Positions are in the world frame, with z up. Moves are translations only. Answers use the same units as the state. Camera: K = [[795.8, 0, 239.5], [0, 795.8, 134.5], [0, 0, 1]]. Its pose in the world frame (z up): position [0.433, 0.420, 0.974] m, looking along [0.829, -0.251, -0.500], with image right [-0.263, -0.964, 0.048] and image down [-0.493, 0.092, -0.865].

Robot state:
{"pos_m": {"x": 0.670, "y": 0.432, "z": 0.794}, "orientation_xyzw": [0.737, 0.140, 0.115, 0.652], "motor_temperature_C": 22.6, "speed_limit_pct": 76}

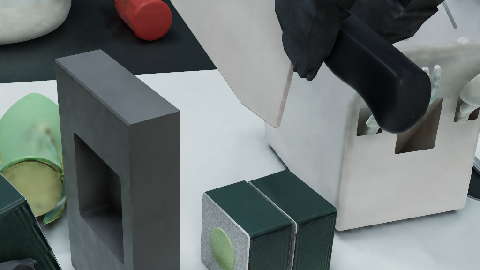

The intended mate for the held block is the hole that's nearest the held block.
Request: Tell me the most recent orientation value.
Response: [0.737, 0.140, 0.115, 0.652]

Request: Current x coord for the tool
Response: 0.670
